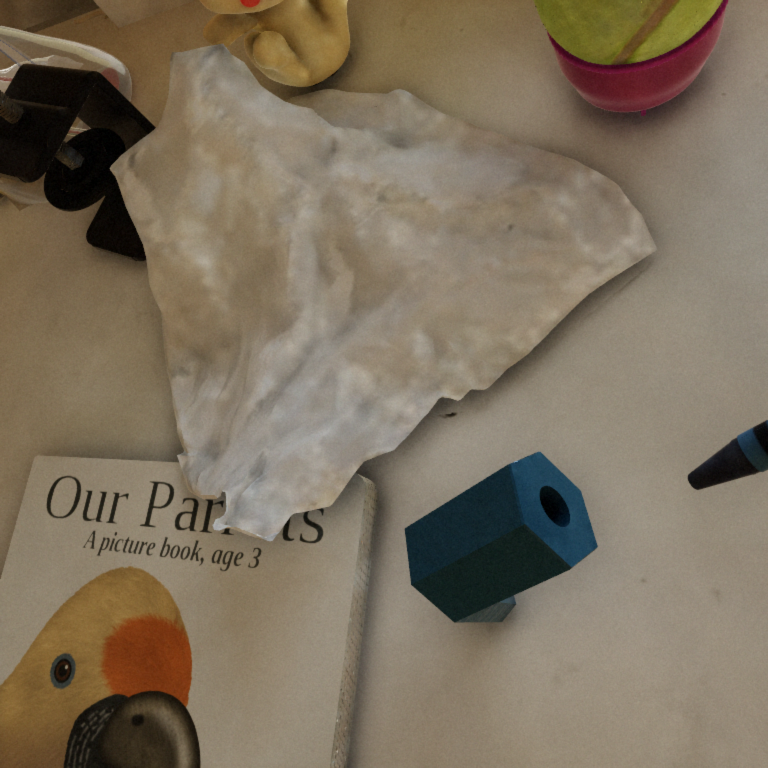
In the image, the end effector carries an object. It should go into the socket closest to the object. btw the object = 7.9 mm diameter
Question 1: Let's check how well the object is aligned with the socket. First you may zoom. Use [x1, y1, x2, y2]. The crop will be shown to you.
[388, 380, 768, 760]
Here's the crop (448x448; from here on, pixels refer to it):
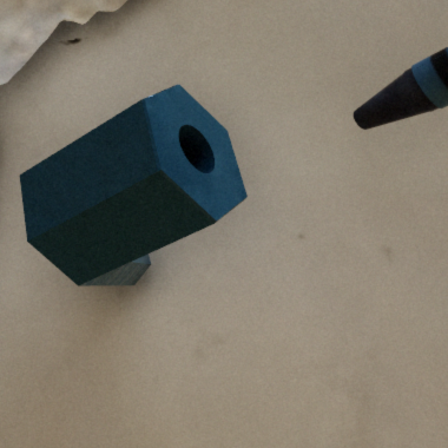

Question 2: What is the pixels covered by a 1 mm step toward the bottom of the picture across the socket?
5.4

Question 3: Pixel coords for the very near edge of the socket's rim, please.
[184, 154]

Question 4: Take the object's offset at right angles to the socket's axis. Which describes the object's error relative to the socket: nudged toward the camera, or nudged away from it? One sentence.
It's nudged away from the camera.

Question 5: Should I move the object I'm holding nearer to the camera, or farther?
I should move it nearer.

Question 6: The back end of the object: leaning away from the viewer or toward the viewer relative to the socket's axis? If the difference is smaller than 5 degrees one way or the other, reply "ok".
ok

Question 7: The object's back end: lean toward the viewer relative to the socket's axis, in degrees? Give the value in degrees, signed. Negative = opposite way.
-1

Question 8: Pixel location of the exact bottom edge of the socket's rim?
[210, 172]

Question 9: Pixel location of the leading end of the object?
[358, 121]

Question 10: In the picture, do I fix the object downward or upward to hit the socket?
Fix it upward in the picture.

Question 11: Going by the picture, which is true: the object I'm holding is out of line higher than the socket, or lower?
lower

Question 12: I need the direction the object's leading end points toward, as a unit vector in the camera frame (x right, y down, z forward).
[-0.62, 0.53, 0.58]

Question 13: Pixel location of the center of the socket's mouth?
[196, 148]

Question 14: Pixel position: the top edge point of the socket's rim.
[183, 125]

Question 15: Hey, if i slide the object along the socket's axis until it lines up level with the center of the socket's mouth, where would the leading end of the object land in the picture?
[221, 187]
